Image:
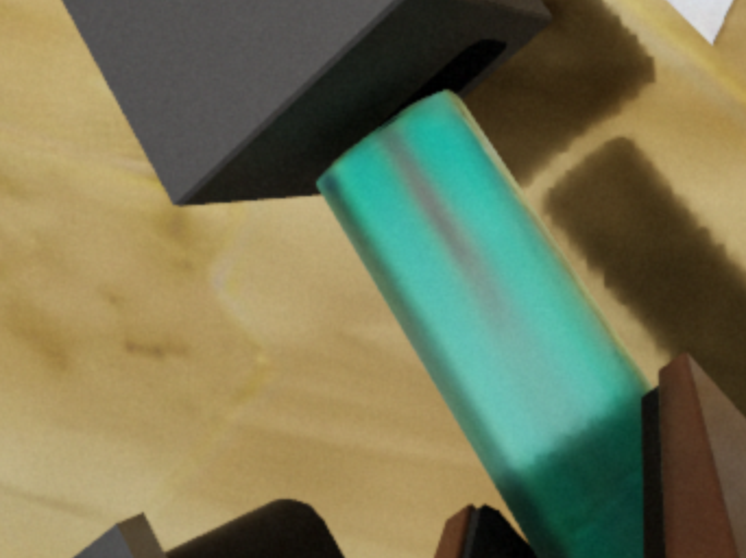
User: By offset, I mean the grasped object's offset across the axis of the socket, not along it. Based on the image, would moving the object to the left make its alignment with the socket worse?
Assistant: Yes

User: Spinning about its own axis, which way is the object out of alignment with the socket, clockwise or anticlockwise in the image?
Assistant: It's out clockwise.

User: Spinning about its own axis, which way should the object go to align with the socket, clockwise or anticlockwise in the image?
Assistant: It should go anticlockwise.

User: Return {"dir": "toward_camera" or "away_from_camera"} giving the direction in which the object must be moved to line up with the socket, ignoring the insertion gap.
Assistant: {"dir": "away_from_camera"}

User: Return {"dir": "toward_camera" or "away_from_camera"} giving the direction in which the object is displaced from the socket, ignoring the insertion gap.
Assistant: {"dir": "toward_camera"}

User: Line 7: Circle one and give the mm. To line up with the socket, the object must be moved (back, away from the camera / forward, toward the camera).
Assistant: Back, away from the camera, 7.1 mm
